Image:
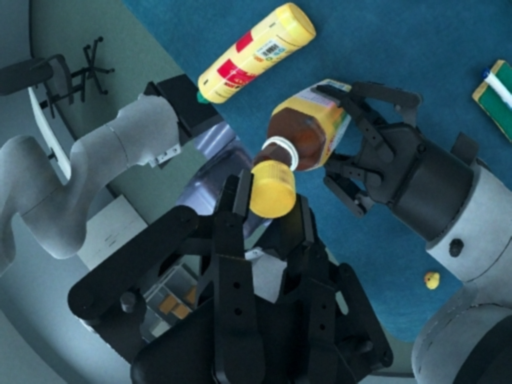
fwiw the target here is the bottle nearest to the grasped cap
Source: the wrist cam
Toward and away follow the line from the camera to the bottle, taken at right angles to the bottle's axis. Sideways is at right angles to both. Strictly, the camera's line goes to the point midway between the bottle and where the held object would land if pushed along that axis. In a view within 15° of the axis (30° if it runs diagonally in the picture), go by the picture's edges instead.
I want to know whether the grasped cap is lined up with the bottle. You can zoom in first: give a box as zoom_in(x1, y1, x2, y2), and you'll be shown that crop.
zoom_in(220, 110, 350, 240)
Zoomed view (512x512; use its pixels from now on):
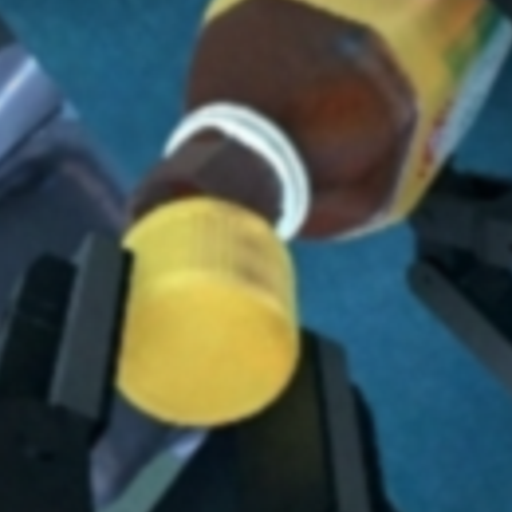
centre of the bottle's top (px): [184, 232]
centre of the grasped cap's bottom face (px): [200, 277]
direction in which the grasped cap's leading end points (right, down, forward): [0.07, -0.63, 0.78]
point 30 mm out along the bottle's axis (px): [89, 329]
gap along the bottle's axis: 12.2 mm
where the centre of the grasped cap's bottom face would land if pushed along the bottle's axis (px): [233, 239]
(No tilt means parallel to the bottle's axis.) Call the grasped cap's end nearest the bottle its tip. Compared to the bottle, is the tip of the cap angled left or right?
Left.
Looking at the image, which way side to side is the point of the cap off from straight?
Left
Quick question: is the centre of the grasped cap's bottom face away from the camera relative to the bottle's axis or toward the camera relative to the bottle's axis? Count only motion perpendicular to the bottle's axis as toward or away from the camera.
toward
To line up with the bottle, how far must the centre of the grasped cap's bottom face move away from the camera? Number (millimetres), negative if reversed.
6.6
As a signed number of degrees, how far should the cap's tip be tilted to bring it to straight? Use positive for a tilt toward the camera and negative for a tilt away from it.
+16.2°
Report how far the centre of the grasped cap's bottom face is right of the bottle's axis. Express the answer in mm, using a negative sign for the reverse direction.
7.2
